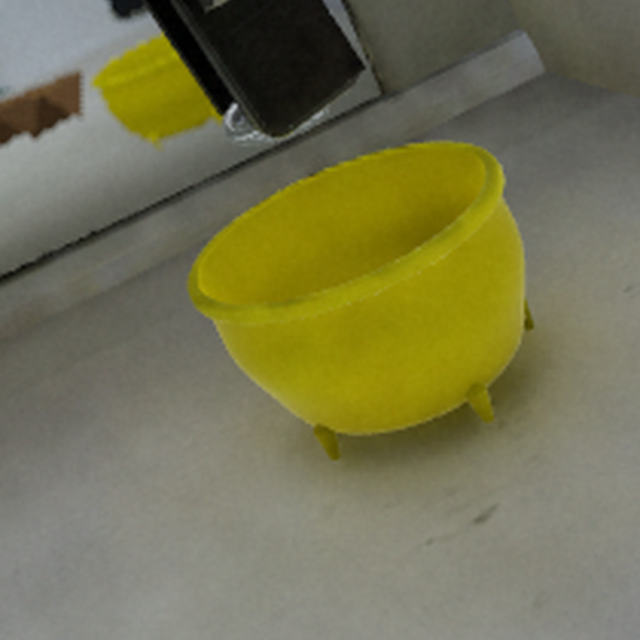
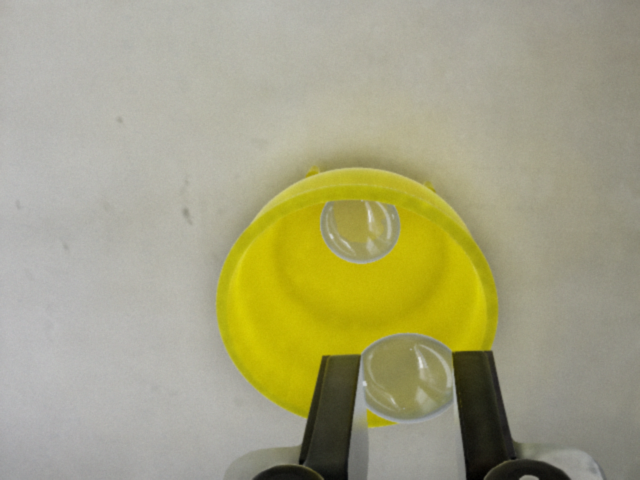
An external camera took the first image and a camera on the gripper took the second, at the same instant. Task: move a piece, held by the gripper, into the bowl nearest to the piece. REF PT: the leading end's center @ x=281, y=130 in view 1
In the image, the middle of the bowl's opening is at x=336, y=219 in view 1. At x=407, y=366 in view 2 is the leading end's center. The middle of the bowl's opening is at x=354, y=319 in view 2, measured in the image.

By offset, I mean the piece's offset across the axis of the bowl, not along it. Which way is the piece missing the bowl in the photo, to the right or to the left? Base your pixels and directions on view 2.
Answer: It's missing it to the right.
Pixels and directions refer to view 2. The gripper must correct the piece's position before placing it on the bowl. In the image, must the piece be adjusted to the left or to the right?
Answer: To the left
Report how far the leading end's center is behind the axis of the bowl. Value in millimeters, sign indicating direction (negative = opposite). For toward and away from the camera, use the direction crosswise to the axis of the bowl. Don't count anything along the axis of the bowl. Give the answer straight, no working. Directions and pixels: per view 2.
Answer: -0.7
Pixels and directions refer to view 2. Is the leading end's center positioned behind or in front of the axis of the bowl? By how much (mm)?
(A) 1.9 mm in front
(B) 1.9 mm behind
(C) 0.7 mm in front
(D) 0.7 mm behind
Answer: C
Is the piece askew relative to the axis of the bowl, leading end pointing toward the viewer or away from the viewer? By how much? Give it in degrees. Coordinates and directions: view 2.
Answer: Toward, 6 deg
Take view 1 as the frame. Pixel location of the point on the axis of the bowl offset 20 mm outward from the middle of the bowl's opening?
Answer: x=292, y=120
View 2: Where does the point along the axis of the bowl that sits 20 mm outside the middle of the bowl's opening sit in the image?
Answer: x=349, y=378
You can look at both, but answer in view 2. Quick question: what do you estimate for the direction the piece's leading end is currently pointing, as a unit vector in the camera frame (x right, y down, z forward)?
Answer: [0.08, -0.56, 0.83]
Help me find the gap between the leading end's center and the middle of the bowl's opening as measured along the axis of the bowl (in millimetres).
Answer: 16.3 mm
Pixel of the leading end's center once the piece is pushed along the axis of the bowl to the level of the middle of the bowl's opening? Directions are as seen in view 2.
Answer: x=405, y=318
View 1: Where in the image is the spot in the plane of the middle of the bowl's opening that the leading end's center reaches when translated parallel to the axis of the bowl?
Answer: x=315, y=206
